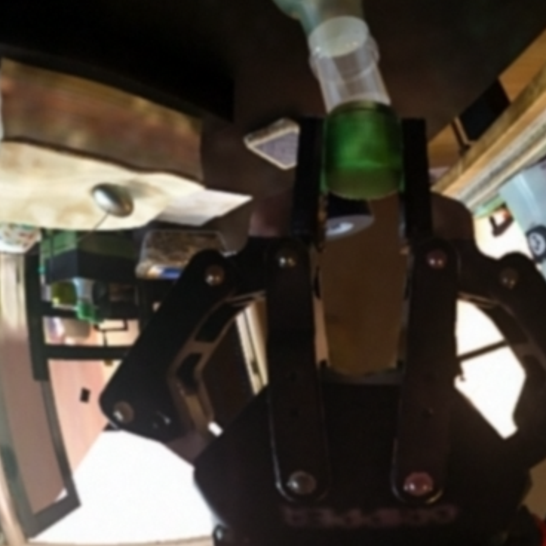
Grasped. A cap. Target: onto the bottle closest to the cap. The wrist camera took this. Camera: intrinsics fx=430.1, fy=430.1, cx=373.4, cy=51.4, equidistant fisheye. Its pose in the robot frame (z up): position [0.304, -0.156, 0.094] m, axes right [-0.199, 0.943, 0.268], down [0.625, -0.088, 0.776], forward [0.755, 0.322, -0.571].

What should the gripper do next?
Swing the cap's rear end 15 degrees right and 10 degrees away from the camera, pivoting on its leading end. Move the cap 2.2 mm toward the camera. Then slide it straight on.

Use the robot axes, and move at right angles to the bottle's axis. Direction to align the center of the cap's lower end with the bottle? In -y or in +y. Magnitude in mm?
0.8 mm -y

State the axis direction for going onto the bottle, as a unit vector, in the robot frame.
[0.00, 0.00, -1.00]

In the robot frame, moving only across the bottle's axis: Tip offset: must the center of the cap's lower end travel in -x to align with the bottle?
Yes

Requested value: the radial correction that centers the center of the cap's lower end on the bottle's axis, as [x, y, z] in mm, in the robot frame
[-2.1, -0.8, 0.0]
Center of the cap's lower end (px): [363, 122]
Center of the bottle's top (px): [359, 110]
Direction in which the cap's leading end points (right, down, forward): [0.00, -0.71, 0.70]
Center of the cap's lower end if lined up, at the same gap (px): [362, 119]
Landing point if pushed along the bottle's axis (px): [361, 113]
